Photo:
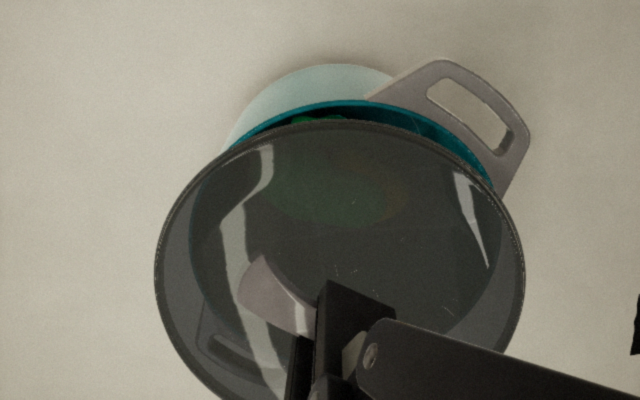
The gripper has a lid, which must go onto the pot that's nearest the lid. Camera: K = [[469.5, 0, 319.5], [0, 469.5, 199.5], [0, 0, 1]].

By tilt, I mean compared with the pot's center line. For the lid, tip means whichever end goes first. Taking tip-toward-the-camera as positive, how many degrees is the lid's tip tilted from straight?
-3 degrees
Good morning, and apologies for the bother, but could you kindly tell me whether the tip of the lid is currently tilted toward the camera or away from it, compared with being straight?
Away
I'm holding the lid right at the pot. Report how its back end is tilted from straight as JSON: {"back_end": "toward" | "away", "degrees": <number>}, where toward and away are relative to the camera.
{"back_end": "toward", "degrees": 3}
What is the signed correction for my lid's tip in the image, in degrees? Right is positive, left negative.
-3°
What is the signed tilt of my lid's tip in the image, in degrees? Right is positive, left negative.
3°
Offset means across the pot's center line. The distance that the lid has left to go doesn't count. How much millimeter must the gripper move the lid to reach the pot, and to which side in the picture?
4.3 mm to the right
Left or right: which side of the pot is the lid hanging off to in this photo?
left
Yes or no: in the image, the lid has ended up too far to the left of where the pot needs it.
Yes
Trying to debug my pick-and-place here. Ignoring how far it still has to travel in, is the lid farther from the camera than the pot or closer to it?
Closer
